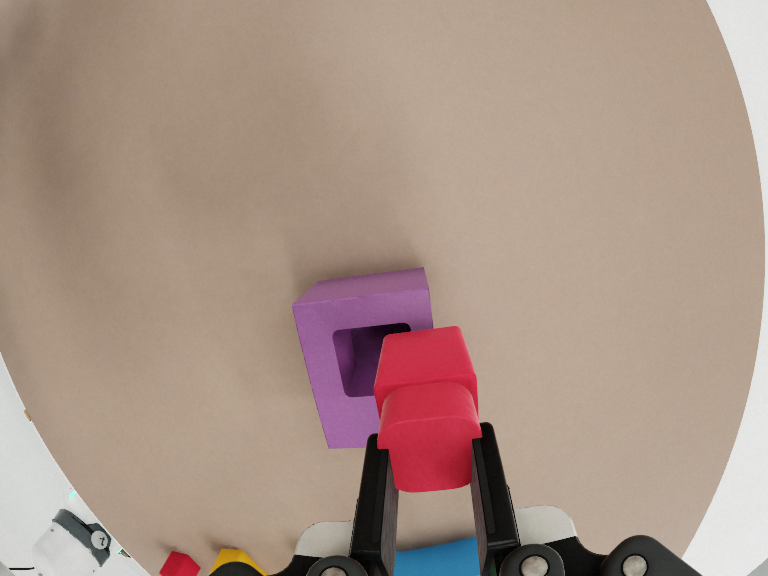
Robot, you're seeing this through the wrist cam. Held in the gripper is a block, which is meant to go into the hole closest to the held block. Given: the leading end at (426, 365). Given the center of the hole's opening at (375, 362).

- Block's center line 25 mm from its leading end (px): (428, 398)
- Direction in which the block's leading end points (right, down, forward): [0.08, -0.23, 0.97]
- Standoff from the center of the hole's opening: 1.7 mm
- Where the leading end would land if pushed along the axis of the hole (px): (426, 363)

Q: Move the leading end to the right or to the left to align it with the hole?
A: Left

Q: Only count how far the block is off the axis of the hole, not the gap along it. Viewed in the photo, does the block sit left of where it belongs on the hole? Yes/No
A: No

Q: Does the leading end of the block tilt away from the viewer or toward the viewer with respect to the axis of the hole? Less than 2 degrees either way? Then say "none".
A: none

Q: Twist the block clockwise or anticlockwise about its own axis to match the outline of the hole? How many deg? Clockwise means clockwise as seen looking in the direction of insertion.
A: 1 degree clockwise

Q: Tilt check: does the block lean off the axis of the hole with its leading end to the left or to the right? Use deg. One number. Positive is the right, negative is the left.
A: 1

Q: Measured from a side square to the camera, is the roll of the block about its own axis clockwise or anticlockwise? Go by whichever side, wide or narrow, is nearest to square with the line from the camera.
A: Anticlockwise

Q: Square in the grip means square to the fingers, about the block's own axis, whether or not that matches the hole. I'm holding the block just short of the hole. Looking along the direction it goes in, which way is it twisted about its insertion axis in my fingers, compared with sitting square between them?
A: Counterclockwise

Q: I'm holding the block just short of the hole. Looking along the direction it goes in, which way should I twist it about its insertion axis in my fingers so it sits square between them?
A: Clockwise

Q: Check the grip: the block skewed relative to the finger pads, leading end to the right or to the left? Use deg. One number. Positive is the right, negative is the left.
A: 0
